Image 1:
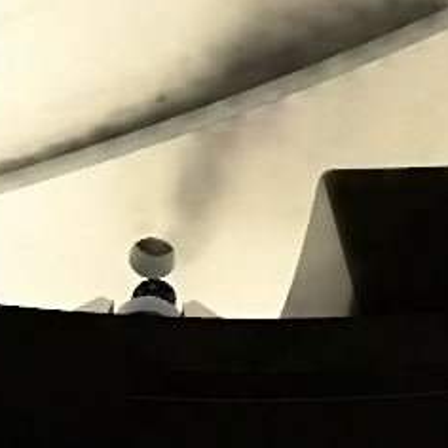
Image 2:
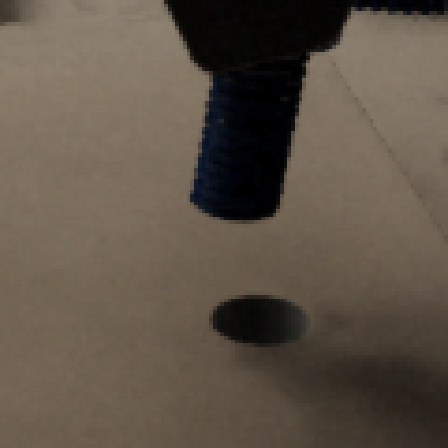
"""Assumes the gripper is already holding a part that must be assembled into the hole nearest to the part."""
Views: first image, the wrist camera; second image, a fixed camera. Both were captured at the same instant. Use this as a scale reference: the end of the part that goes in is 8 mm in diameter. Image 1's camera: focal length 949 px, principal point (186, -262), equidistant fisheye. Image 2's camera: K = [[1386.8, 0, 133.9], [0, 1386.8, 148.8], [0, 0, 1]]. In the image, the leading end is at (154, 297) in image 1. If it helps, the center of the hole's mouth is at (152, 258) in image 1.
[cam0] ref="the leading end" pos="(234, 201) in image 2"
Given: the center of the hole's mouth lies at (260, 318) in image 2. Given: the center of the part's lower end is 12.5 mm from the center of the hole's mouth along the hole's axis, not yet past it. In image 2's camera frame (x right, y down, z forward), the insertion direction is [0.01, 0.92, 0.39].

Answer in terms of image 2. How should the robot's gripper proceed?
Swing the part's back end 8.2° to the left and 2.4° further from the camera, pivoting on its leading end. Shift the part 2.7 mm to the right and 0.7 mm further from the camera. Then guide it straight in.
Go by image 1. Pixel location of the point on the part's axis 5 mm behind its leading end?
(152, 306)
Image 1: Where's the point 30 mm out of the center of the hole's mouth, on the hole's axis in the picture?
(139, 331)
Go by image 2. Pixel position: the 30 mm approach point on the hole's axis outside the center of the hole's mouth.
(269, 15)
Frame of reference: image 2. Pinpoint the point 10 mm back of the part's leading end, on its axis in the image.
(253, 102)
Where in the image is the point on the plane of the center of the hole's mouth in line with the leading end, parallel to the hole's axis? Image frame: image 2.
(232, 321)
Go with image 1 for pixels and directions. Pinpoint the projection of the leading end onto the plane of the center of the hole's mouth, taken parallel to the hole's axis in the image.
(158, 269)
